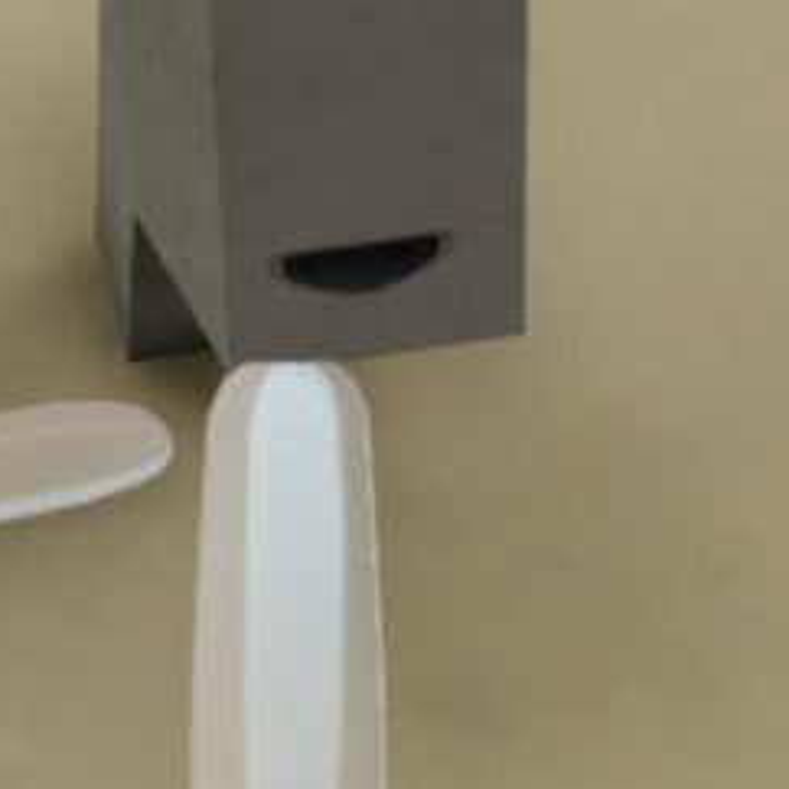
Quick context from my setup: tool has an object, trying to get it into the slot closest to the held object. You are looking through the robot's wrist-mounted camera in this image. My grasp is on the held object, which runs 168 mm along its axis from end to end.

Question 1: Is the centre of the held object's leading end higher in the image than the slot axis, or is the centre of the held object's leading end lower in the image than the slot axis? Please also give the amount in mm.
2.3 mm lower
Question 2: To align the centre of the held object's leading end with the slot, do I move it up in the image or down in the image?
up
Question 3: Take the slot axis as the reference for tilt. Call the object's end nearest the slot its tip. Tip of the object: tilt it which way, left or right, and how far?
15° to the left
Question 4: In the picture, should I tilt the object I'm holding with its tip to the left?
Yes
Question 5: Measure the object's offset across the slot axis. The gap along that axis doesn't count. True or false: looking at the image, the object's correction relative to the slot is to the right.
True
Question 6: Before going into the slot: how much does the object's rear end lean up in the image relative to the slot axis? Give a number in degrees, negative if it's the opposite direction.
-1
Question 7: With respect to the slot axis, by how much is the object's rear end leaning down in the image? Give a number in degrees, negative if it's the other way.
1
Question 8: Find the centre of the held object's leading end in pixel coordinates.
(287, 364)
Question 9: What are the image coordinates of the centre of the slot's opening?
(362, 268)
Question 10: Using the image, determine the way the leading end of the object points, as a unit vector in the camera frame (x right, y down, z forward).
[-0.04, -0.60, 0.80]
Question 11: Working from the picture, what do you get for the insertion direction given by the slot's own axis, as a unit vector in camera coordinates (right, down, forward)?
[-0.30, -0.56, 0.78]
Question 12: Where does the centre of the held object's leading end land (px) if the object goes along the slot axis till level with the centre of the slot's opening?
(253, 310)
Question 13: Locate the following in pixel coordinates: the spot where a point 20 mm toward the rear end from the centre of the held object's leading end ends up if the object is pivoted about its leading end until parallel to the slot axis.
(362, 482)
